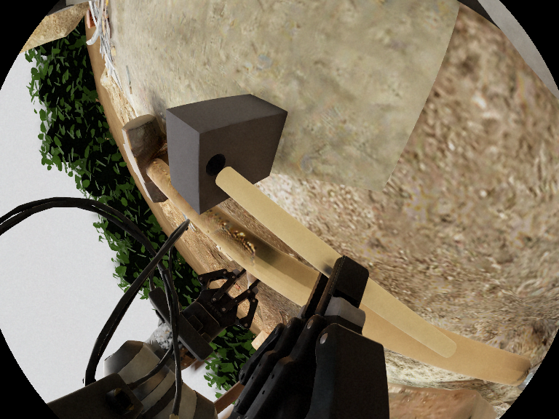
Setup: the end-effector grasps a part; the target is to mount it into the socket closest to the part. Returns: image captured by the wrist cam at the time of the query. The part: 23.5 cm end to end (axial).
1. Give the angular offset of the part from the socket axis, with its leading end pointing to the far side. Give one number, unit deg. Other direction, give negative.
-13
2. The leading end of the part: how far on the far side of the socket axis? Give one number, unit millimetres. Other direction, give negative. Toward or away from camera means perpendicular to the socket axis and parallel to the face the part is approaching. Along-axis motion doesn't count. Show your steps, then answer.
Leading end at [222, 174], socket at [215, 165]
Gap along the axis ≈ 3.1 mm
Pushed straight in, it lands at [218, 171]
Its miss has a component of 6.6 px to the far side
Scale that way ≈ 0.97 px/mm
Offset = 6.6 / 0.97 = 6.8 mm
Final answer: +6.8
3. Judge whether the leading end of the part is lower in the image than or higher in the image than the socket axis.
Lower
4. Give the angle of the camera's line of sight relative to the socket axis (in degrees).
52
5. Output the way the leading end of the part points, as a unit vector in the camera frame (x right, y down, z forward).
[-0.78, -0.62, 0.07]
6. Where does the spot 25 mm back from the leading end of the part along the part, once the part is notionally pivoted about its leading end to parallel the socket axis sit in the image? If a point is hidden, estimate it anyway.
[249, 197]
